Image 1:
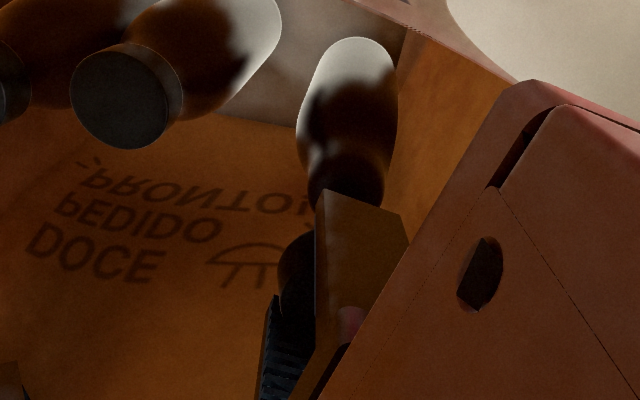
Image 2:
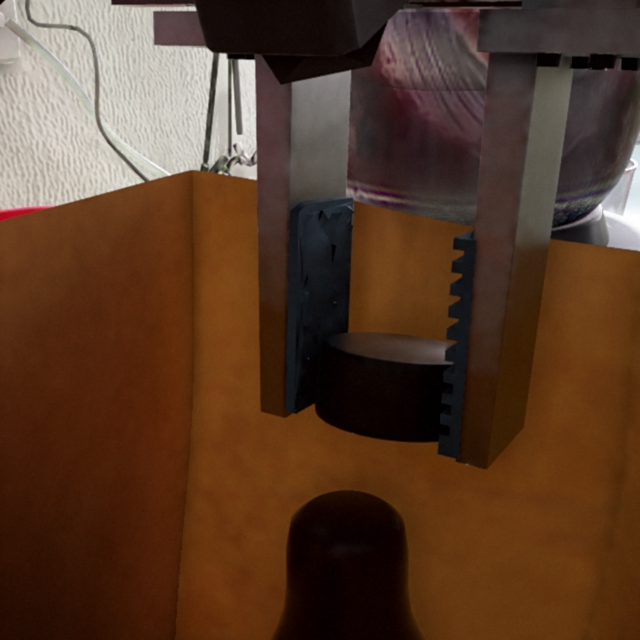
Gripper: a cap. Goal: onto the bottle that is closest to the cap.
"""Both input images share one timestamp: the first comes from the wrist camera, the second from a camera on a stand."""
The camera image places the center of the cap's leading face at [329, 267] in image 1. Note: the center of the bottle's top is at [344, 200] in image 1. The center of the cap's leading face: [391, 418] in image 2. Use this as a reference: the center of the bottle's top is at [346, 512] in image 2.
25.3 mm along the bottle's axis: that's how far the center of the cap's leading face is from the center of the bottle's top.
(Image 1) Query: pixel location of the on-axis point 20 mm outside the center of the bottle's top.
[341, 231]
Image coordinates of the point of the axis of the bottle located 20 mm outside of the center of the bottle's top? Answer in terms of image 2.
[346, 432]
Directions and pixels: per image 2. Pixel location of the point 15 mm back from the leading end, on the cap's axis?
[399, 346]
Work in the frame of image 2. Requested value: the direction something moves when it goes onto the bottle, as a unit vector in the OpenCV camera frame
[0.02, 0.93, 0.37]
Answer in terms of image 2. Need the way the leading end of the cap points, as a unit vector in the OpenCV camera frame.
[-0.09, 0.98, 0.17]
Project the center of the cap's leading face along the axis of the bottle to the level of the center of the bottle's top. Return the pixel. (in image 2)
[390, 523]
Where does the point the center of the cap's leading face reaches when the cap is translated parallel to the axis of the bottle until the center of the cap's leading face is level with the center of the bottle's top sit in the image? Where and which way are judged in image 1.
[334, 224]
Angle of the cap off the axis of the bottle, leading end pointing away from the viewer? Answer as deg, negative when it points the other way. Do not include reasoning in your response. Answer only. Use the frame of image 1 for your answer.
-4
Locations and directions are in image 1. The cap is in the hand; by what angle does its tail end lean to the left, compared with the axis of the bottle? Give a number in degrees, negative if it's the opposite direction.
-13
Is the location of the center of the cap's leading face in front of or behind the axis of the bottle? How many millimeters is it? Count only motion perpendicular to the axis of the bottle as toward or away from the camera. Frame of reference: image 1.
Behind, 9.8 mm
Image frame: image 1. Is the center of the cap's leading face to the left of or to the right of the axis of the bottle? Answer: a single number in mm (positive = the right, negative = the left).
-2.4
